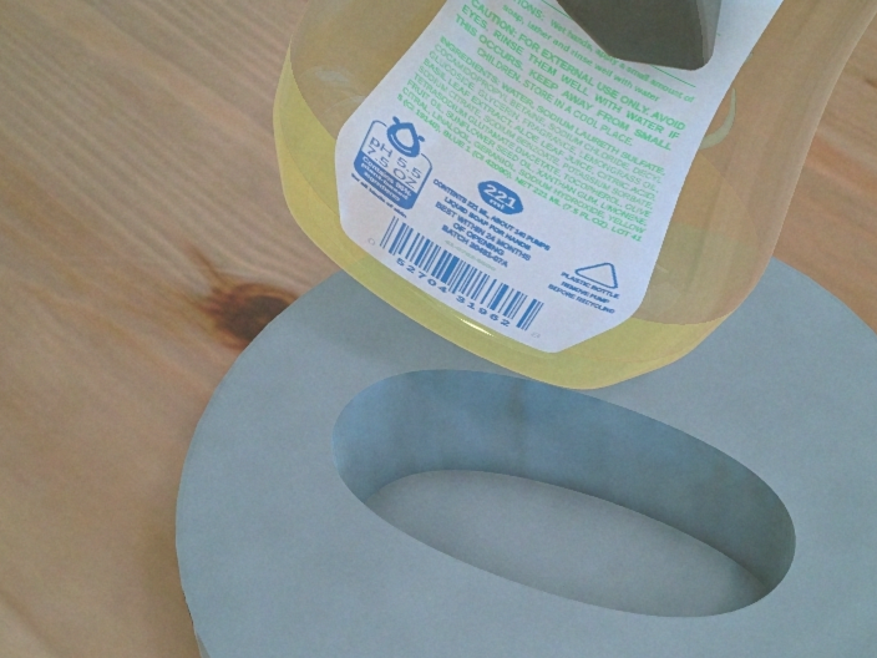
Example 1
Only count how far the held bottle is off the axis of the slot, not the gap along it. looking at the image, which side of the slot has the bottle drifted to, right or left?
left
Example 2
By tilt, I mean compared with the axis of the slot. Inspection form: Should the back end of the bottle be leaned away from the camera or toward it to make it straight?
The back end should be leaned 15° away from the camera.
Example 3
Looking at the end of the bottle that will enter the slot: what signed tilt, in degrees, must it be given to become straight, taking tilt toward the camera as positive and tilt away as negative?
15°
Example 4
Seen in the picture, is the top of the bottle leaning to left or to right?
right
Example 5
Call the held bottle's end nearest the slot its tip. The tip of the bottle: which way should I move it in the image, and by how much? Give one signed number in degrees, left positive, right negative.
-19°
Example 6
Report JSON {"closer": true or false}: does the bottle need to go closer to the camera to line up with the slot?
{"closer": true}
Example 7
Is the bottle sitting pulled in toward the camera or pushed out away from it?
Pushed out away from the camera, 28.3 mm.
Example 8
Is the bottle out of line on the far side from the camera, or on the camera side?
On the far side from the camera, 28.3 mm.
